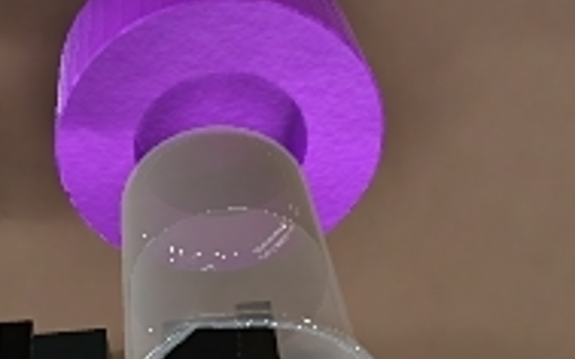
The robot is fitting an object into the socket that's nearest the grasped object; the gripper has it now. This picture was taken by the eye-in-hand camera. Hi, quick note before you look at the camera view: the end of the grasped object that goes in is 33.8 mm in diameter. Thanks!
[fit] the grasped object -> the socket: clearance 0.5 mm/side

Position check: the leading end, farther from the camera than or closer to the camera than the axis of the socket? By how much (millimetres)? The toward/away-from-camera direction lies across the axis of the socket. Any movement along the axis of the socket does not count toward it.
2 mm closer

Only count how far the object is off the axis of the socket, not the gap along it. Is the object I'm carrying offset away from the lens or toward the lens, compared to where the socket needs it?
It's offset toward the lens.
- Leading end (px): [213, 195]
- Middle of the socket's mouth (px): [221, 147]
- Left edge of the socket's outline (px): [134, 162]
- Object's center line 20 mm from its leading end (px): [225, 270]
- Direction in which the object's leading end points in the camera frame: [-0.06, -0.50, 0.86]
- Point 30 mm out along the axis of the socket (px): [239, 246]
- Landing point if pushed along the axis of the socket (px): [204, 140]
